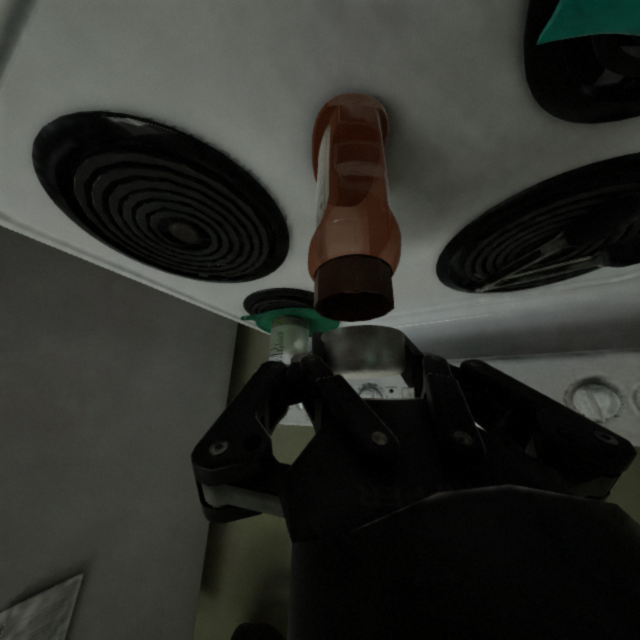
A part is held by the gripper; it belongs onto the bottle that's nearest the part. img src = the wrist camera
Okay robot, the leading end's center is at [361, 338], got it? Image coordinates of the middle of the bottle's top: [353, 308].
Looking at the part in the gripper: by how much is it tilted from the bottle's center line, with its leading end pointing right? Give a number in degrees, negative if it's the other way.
-1
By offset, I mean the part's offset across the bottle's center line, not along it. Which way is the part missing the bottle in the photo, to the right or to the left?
It's missing it to the right.
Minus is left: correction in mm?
-4 mm
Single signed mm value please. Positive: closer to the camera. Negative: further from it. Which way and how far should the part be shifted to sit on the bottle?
22
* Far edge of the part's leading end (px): [360, 347]
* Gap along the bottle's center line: 12 mm
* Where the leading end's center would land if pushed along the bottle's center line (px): [360, 320]
